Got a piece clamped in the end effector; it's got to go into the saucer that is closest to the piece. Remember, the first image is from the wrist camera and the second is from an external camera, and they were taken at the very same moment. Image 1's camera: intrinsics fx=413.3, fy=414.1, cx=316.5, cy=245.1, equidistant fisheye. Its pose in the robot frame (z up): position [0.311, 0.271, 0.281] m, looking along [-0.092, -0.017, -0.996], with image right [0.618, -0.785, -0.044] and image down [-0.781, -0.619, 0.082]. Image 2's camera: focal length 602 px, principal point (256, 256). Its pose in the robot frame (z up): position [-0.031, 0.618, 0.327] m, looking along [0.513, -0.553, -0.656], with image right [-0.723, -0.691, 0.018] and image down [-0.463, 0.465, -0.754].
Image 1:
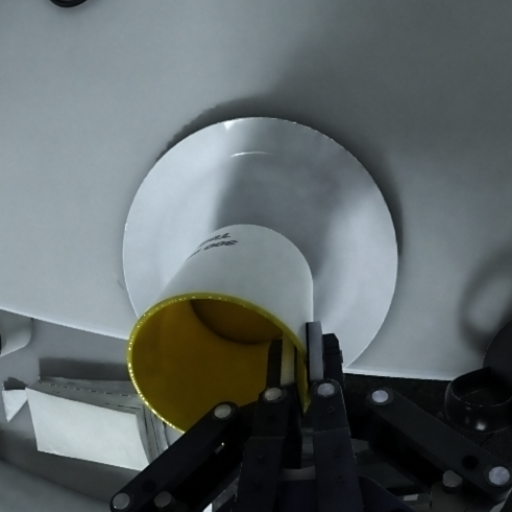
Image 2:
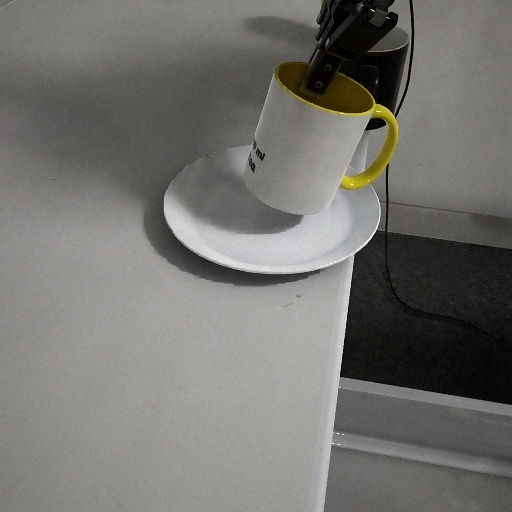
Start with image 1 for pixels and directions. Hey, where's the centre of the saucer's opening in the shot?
(252, 262)

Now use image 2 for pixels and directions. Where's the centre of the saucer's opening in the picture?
(272, 199)

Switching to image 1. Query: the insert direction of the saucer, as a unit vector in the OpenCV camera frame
[0.04, -0.08, 1.00]

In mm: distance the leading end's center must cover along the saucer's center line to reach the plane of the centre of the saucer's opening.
14 mm

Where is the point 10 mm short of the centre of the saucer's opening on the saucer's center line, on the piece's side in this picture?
(249, 264)

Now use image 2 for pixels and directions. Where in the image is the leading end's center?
(287, 187)

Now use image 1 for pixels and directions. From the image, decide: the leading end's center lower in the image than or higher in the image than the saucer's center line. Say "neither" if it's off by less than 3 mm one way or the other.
Lower

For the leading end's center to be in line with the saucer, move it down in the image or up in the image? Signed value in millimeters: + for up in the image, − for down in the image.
12

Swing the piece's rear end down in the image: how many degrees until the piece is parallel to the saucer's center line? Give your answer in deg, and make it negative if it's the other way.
-15

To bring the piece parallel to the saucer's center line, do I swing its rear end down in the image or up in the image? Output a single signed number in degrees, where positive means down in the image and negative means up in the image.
-15

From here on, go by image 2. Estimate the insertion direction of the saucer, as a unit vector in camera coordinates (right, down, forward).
[-0.02, 0.75, 0.66]

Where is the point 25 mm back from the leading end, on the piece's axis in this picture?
(296, 163)

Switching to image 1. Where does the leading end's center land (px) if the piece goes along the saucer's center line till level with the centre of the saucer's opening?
(252, 281)

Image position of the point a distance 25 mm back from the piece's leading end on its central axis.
(242, 303)

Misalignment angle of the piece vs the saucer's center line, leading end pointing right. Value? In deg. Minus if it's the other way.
-3

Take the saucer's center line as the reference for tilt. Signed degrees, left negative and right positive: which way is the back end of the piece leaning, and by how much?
+3°

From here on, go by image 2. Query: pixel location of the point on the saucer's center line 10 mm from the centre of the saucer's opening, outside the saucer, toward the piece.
(272, 190)

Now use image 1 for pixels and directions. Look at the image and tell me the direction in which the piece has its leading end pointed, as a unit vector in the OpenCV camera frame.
[0.00, -0.34, 0.94]

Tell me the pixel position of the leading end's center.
(248, 285)

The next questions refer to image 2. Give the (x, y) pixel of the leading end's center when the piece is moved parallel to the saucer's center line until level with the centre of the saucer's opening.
(286, 200)
